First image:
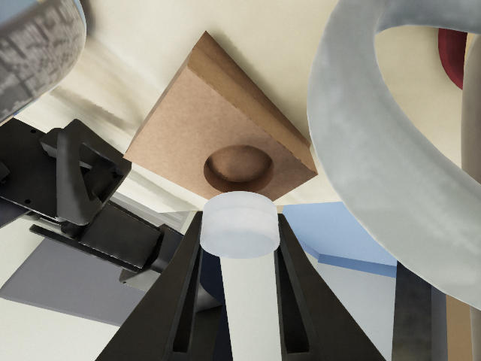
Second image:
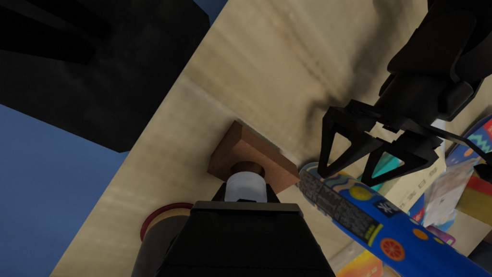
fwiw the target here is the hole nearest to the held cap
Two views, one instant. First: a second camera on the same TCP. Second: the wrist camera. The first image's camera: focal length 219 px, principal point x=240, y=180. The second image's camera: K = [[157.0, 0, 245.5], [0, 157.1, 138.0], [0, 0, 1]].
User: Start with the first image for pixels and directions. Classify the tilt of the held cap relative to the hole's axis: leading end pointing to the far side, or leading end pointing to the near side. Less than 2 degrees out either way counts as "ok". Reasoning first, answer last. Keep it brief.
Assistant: If it were straight, the held cap would be seen about 56° from end-on
It's seen about 60° from end-on
Its rear end leans 60 - 56 = 4° to the far side, so its leading end points to the near side
Answer: Near side

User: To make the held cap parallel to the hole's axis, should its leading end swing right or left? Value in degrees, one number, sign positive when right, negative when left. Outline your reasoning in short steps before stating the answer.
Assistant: Leading end at x=239, y=211
20 mm back along its center line: x=239, y=246
If it were straight, that would be at x=240, y=245
The difference has a component of 0.6 px left
At about 1.99 px/mm, that's 0.6 / 1.99 = 0.3 mm
Its rear end leans asin(0.3 / 20) = 1° that way, so its leading end points right
Answer: -1

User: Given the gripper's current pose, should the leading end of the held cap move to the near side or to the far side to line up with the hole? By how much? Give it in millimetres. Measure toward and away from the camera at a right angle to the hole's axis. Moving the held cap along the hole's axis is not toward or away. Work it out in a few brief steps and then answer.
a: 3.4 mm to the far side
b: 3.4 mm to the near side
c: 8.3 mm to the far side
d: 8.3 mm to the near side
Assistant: The first image: leading end at x=239, y=211, hole at x=239, y=172
The second image: leading end at x=246, y=185, hole at x=247, y=173
Let g be the gap along the axis, d the offset away from the first image's camera, and s the offset to the right in the first image
s ≈ 0.1 mm
In the first image it looks 21.9 mm out along the axis: 0.71 g + 0.7 d = 21.9
In the second image it looks 11.9 mm out along the axis: 0.76 g - 0.65 d + 0.04 s = 11.9
Solving: g = 22.7 mm, d = 8.3 mm
Answer: d

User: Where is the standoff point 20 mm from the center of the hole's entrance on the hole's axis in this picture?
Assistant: x=239, y=199

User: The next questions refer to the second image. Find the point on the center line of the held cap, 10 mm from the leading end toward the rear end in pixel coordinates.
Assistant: x=246, y=193

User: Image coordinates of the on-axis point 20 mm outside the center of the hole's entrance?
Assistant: x=246, y=187

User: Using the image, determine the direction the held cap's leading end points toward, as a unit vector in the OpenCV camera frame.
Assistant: [0.02, -0.54, 0.84]

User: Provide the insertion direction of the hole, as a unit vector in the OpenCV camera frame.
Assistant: [0.03, -0.60, 0.80]

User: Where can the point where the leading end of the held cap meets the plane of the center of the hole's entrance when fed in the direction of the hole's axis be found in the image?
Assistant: x=246, y=169

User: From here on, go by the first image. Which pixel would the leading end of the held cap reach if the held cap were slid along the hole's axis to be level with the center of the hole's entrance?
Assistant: x=239, y=181
